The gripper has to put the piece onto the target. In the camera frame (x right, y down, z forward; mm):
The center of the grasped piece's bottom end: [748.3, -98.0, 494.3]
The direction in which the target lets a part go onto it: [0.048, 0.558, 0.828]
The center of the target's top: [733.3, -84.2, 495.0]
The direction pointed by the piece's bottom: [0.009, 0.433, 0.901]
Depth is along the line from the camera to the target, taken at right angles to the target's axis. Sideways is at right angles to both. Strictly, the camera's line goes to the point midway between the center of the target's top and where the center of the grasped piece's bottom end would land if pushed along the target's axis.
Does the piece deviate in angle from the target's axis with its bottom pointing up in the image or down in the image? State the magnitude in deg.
8° up
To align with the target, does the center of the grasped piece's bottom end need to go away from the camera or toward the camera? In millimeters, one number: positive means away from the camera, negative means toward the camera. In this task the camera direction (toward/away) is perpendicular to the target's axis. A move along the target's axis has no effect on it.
-18.7
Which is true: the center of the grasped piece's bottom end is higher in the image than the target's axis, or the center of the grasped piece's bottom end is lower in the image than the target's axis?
Higher
